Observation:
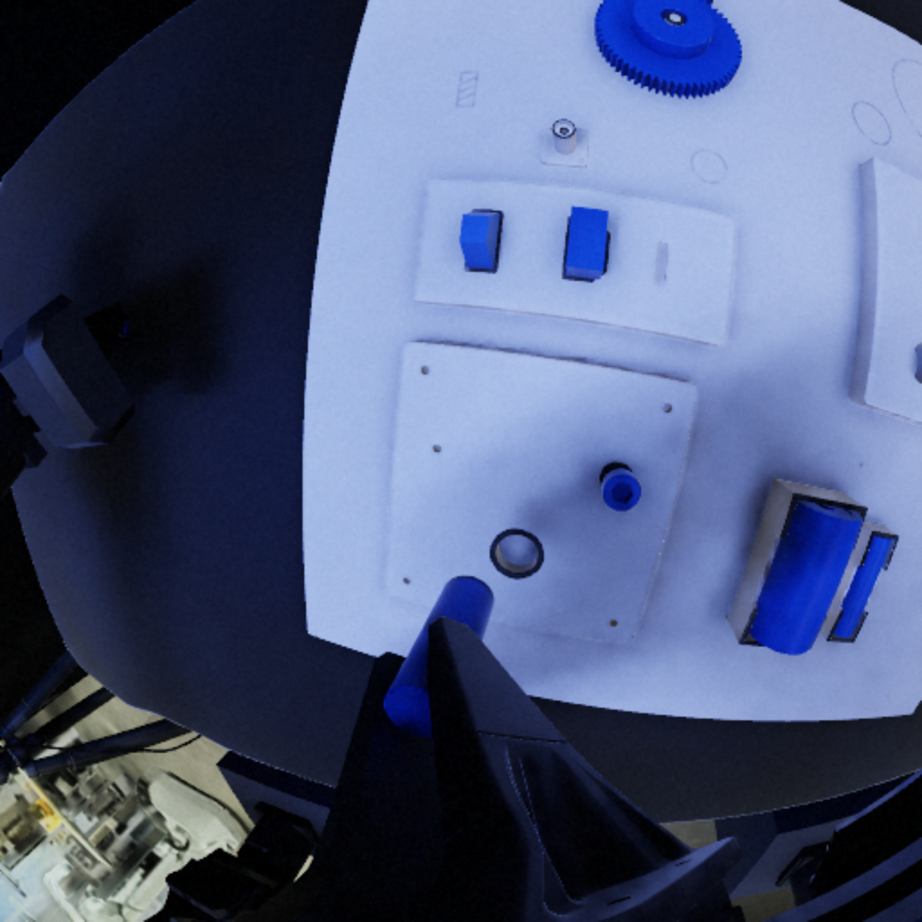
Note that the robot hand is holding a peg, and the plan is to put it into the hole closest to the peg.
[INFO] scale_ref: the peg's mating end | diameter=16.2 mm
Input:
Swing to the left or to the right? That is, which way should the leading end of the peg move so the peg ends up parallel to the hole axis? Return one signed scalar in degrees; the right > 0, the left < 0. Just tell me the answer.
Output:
+1
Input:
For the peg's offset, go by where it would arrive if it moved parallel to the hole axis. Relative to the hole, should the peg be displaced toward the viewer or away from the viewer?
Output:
Away from the viewer
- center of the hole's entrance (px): (516, 554)
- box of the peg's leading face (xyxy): [442, 574, 494, 619]
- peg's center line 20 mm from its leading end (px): (452, 636)
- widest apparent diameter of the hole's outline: 43 px
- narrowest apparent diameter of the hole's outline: 38 px
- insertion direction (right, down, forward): [0.24, -0.23, 0.94]
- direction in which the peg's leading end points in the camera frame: [0.23, -0.25, 0.94]
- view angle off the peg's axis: 34 degrees
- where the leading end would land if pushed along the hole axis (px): (495, 538)
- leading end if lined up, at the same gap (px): (496, 618)
